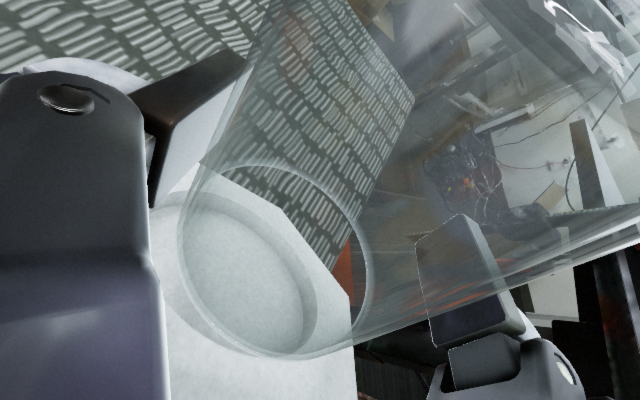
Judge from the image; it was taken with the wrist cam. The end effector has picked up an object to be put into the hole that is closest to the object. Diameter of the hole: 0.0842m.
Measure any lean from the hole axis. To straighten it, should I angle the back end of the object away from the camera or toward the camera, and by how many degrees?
Away from the camera, 27 degrees
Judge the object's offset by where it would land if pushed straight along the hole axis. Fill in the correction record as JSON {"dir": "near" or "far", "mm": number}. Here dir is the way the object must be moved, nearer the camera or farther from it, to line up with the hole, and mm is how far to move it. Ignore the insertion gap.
{"dir": "far", "mm": 6.3}
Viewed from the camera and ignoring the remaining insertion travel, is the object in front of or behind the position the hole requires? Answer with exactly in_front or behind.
in_front
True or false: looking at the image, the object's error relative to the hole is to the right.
True
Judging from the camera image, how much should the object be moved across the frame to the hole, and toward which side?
8.7 mm toward the left
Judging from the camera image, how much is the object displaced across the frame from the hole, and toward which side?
8.7 mm toward the right
